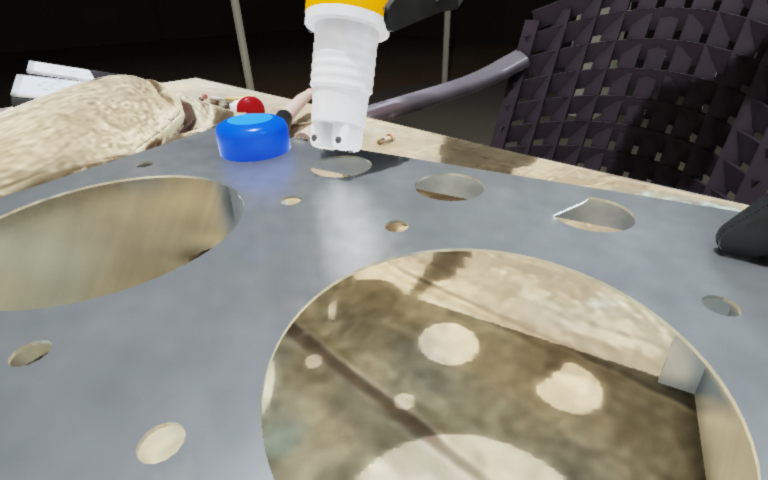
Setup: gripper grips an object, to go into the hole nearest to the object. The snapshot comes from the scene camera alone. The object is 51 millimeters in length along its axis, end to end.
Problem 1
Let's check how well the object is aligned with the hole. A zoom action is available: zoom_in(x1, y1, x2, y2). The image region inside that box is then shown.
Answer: zoom_in(170, 0, 430, 260)
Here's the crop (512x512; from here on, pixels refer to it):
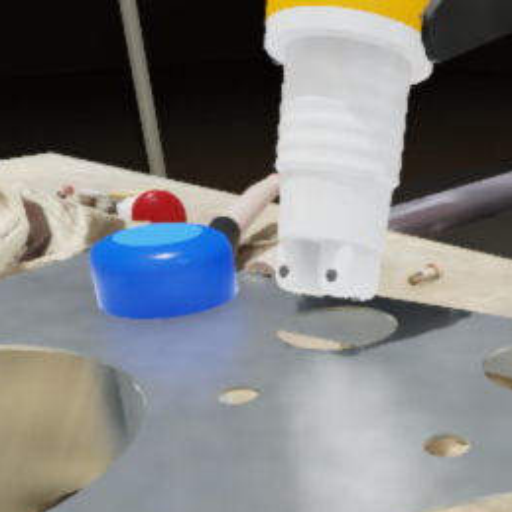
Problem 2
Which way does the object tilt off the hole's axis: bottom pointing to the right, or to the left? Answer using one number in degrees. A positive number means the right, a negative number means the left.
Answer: -11
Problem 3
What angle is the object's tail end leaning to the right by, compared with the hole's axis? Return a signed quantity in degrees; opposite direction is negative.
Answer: 11
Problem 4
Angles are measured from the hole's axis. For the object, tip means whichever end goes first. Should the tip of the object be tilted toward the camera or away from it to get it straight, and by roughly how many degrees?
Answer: Away from the camera, 20°
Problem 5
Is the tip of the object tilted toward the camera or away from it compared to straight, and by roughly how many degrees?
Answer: Toward the camera, 20°
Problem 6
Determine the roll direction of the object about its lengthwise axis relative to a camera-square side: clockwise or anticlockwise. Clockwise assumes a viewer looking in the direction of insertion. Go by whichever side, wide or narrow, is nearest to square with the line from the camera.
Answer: Clockwise
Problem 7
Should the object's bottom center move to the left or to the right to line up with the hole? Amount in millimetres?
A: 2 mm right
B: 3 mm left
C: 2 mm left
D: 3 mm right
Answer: A
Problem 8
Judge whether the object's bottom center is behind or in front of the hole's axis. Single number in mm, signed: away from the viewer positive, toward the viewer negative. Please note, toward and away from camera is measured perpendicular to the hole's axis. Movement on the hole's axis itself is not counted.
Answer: -6
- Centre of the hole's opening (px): [337, 326]
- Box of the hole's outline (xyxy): [276, 306, 397, 349]
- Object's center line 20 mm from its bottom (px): [337, 174]
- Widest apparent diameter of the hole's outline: 120 px
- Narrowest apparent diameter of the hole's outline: 42 px
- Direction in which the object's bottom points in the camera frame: [-0.12, 0.98, 0.16]
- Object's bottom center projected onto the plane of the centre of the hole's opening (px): [329, 339]
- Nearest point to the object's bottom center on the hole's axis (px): [333, 285]
